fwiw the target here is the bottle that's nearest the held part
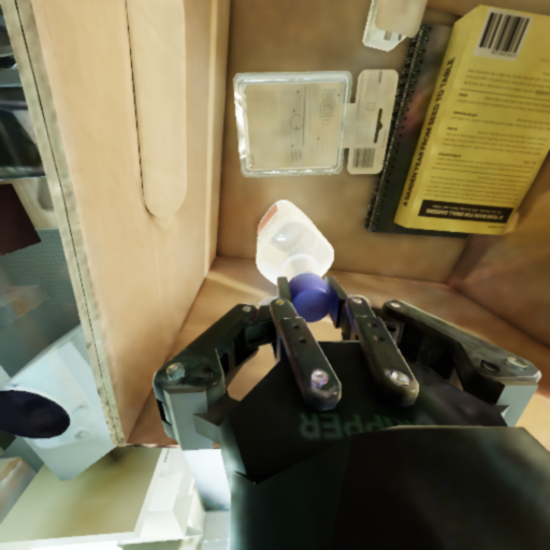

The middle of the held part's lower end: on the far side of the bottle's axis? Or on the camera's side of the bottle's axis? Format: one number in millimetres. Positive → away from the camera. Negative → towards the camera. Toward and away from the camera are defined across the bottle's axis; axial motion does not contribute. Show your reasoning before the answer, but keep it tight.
Leading end at (305, 289), bottle at (304, 284)
Gap along the axis ≈ 2.6 mm
Pushed straight on, it lands at (305, 287)
Its miss has a component of 3.5 px away from the camera
Scale that way ≈ 1.17 px/mm
Offset = 3.5 / 1.17 = 3.0 mm
Answer: 3.0
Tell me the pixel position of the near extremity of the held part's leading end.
(300, 272)
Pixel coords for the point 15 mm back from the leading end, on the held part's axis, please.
(309, 300)
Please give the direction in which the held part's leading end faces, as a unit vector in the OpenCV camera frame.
[-0.03, -0.45, 0.89]
